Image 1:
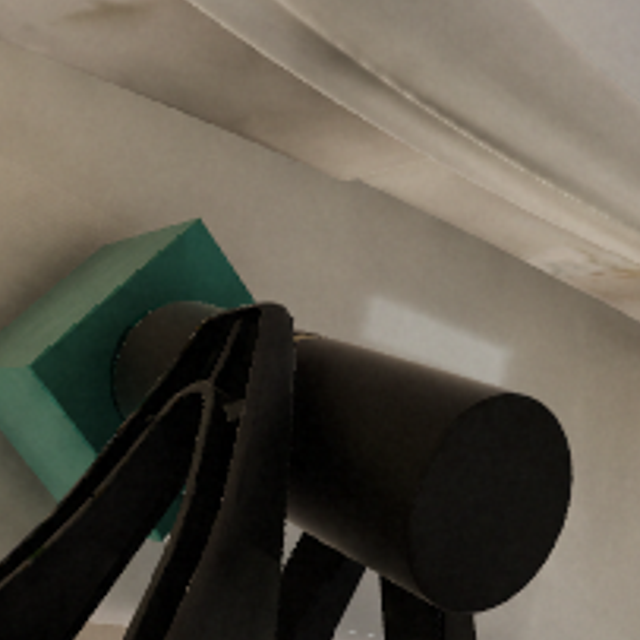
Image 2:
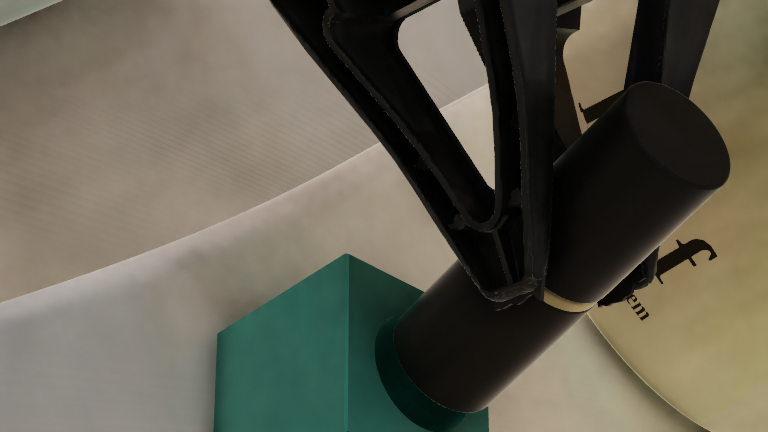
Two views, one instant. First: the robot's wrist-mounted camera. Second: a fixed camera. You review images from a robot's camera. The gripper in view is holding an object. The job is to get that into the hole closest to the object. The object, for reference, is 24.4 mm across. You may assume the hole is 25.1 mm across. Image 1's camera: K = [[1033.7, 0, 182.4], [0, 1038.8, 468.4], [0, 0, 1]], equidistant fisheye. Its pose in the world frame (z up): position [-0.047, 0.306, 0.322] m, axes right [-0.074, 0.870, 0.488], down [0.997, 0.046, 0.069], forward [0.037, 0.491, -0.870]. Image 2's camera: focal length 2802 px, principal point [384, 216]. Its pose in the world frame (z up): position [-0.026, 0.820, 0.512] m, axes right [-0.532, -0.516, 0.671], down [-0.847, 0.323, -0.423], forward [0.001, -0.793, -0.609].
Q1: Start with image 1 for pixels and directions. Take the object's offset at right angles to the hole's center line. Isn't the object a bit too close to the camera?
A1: Yes
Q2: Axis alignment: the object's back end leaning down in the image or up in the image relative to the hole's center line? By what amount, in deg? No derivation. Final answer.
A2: down, 11°
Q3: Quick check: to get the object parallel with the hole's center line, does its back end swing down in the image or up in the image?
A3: up
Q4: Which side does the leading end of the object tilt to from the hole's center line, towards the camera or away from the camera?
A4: away
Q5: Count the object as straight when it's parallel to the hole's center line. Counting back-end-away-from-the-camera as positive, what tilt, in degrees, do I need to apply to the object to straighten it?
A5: 2 degrees
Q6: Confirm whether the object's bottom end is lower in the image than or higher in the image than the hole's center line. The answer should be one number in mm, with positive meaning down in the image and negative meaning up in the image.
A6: -0.5
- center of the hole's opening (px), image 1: [176, 377]
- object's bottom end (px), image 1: [181, 374]
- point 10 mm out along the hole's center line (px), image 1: [207, 377]
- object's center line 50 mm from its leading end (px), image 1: [363, 450]
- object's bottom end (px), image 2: [443, 361]
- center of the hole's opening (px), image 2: [422, 372]
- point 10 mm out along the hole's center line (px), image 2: [457, 352]
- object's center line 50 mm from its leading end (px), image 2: [598, 211]
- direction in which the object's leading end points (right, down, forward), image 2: [-0.56, 0.59, 0.59]
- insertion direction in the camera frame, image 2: [-0.67, 0.42, 0.61]
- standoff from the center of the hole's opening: 4.6 mm
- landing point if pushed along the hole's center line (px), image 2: [427, 370]
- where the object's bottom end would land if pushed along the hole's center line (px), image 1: [168, 375]
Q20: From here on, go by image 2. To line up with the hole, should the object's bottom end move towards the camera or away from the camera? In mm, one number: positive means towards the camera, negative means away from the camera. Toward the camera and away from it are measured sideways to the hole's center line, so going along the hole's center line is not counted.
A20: 1.7
